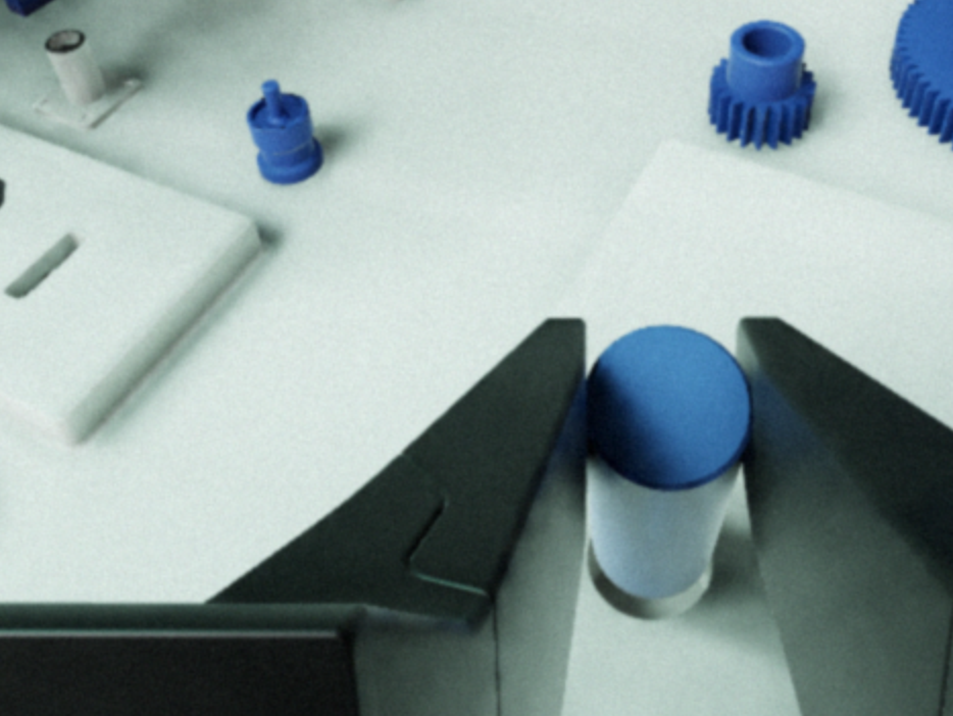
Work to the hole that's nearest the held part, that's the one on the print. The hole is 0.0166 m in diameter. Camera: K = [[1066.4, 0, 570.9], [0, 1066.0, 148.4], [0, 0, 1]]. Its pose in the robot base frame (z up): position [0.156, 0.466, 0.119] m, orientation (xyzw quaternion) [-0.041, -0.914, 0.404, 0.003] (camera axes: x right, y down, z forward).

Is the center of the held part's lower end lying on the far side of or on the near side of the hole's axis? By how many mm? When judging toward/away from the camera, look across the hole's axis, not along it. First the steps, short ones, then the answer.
Lower end at (652, 535), hole at (649, 557)
Gap along the axis ≈ 9.2 mm
Pushed straight in, it lands at (651, 568)
Its miss has a component of 11.4 px to the near side
Scale that way ≈ 7.05 px/mm
Offset = 11.4 / 7.05 = 1.6 mm
Answer: Near side, 1.6 mm
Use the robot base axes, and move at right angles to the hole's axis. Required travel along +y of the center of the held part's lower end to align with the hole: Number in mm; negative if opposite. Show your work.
Move right ≈ -0.2 mm, along [-0.98, 0.17, 0.00]
Move to the far side ≈ 1.6 mm, along [-0.17, -0.98, 0.00]
y: -0.2 × 0.17 + 1.6 × -0.98 = -1.6 mm
Answer: -1.6
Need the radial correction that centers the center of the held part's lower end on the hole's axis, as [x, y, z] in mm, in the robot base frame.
[0.0, -1.6, 0.0]
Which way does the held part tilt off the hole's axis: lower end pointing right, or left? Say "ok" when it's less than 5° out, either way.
ok
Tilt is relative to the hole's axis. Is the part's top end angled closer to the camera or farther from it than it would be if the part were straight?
It's angled closer to the camera.
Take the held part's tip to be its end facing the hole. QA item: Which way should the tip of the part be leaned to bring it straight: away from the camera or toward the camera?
The tip should be leaned 14° toward the camera.
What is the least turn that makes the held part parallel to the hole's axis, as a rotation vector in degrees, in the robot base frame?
[14, -2, 0]
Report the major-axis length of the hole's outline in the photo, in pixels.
124 px
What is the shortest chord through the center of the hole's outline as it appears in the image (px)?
116 px
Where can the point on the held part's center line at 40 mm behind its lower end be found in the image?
(664, 434)
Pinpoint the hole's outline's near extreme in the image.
(647, 619)
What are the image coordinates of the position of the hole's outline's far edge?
(652, 500)
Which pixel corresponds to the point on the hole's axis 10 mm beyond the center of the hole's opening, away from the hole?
(651, 520)
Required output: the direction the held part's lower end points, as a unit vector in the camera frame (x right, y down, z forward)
[0.03, 0.55, 0.83]
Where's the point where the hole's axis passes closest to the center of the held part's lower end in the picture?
(651, 523)
